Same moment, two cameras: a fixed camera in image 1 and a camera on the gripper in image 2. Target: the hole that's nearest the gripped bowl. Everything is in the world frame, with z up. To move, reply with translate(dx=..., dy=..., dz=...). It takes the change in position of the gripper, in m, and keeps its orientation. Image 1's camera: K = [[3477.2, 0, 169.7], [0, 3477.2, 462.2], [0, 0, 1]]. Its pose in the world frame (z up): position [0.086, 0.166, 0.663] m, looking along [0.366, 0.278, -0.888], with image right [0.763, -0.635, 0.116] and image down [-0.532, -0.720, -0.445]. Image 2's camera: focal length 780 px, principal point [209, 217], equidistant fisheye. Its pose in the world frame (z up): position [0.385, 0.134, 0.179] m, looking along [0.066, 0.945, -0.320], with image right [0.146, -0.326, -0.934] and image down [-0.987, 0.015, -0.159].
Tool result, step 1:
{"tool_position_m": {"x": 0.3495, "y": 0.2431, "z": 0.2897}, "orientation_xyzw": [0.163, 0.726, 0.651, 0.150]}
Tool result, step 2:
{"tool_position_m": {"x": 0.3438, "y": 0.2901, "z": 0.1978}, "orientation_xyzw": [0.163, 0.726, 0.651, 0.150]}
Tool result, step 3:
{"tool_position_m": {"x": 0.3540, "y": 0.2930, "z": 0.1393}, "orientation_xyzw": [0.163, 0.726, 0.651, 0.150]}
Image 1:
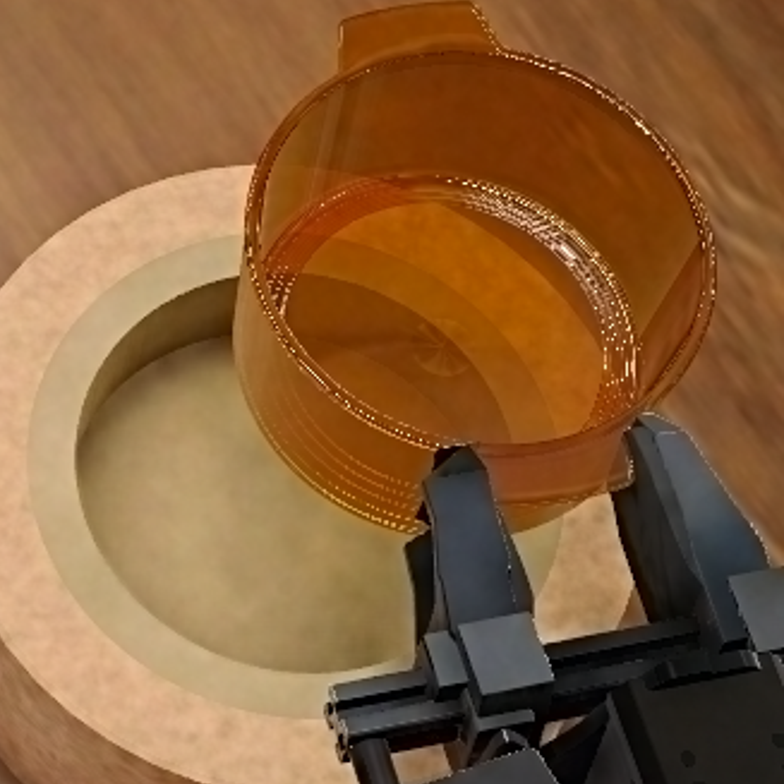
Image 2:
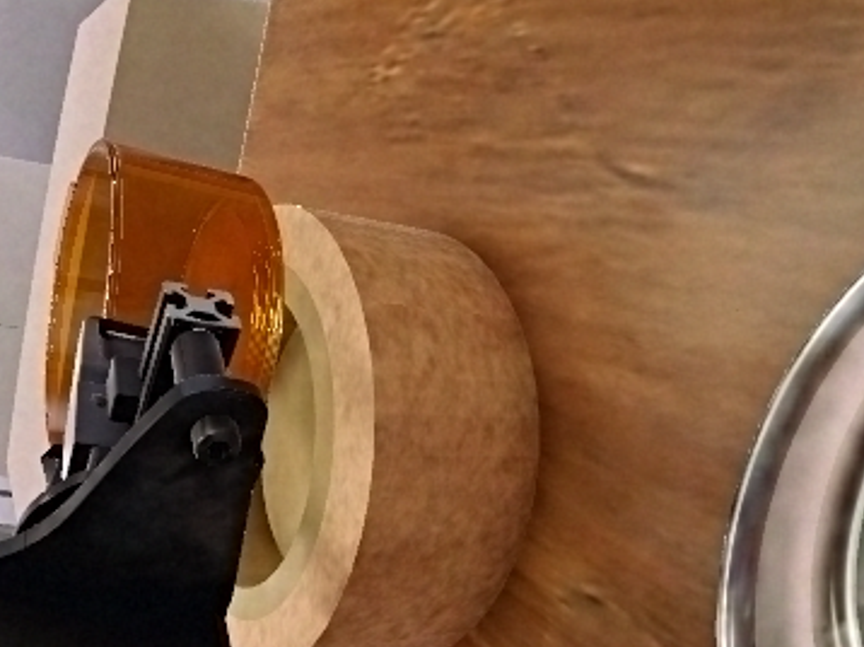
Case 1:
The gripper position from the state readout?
{"x": 0.3540, "y": 0.2930, "z": 0.1393}

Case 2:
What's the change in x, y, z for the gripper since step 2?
{"x": 0.0102, "y": 0.0029, "z": -0.0585}

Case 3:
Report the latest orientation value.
[0.163, 0.726, 0.651, 0.150]
